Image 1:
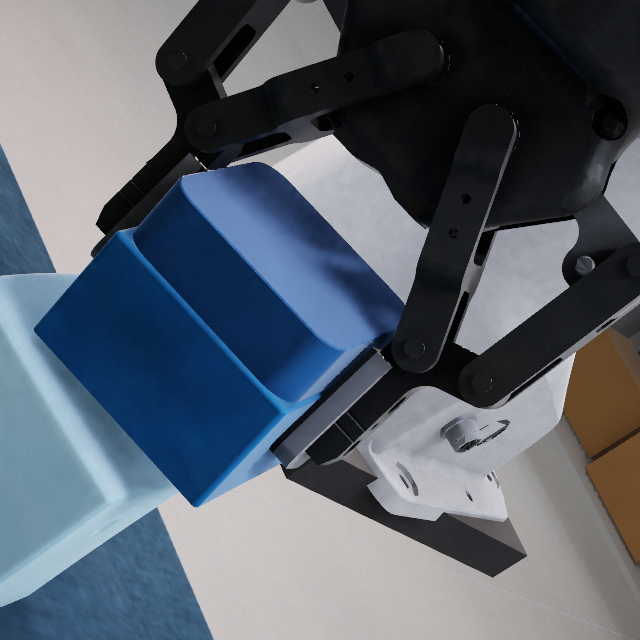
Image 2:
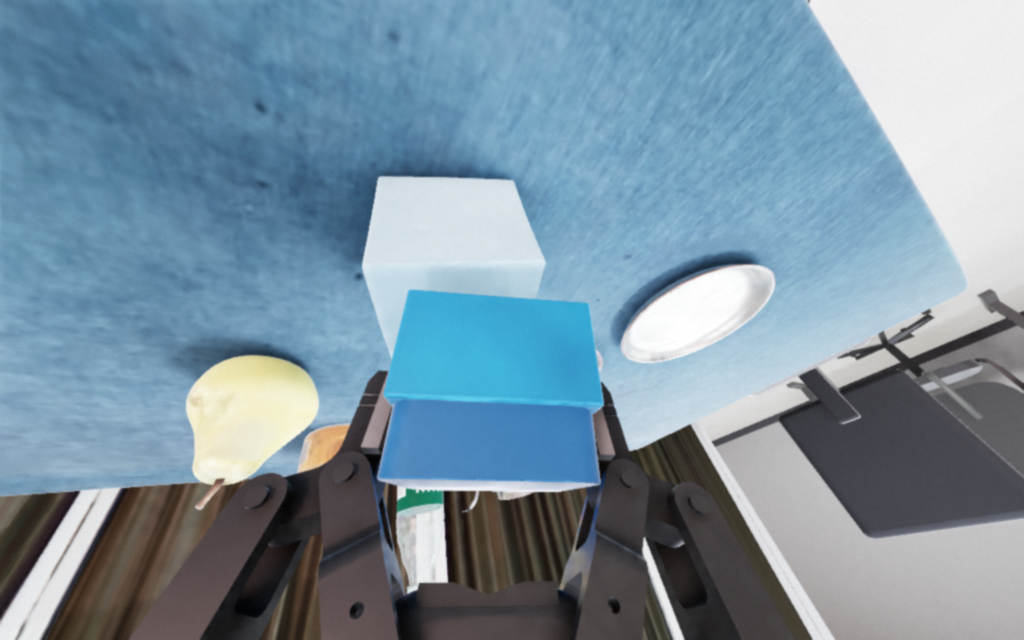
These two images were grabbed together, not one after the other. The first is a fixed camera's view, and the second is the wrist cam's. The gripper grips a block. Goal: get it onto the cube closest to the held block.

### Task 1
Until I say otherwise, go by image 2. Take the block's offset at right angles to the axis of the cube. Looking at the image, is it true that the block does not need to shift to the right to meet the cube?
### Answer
Yes

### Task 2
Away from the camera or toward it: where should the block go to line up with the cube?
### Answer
Away from it

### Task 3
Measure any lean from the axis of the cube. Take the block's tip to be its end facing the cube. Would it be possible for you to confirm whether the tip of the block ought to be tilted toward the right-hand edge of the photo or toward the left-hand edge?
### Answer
It ought to be tilted toward the left-hand edge.

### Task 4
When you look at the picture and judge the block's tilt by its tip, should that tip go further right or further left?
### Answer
The tip should go further left.

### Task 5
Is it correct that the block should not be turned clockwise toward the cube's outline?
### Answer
No

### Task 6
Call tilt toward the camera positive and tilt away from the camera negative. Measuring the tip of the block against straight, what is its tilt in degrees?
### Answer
+7.1°

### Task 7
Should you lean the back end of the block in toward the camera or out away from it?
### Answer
toward
